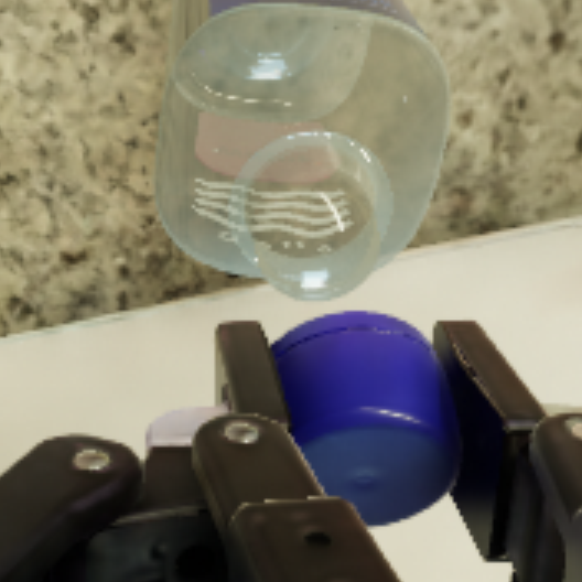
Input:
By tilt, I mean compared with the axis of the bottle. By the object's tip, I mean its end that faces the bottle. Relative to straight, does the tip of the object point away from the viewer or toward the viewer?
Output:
toward

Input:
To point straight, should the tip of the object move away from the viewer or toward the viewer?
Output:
away

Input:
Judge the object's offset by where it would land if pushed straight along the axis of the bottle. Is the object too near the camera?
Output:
No

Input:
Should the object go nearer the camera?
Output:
Yes

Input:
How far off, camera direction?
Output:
4 mm too far from the camera.
